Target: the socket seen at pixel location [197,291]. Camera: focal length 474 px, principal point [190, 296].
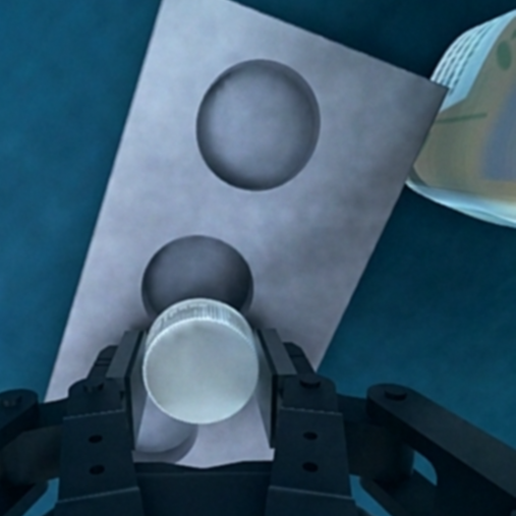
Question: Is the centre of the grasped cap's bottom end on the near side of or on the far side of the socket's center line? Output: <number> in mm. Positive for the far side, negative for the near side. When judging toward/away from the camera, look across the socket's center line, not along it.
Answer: 19.5

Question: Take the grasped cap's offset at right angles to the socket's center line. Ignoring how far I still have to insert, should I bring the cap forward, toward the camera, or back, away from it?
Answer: I should bring it forward.

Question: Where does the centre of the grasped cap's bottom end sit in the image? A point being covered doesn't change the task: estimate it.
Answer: [200, 350]

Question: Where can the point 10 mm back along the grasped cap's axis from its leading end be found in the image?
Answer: [200, 363]

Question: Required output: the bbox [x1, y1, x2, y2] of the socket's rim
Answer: [141, 235, 253, 343]

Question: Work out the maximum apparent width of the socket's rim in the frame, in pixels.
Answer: 113

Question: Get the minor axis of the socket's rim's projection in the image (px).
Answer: 107

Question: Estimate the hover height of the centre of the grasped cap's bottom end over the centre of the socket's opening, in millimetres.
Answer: 4.9

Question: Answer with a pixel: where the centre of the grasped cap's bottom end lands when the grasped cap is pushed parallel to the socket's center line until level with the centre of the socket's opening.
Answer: [200, 345]

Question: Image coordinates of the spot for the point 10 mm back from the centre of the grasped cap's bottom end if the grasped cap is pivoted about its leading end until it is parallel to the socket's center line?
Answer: [201, 363]
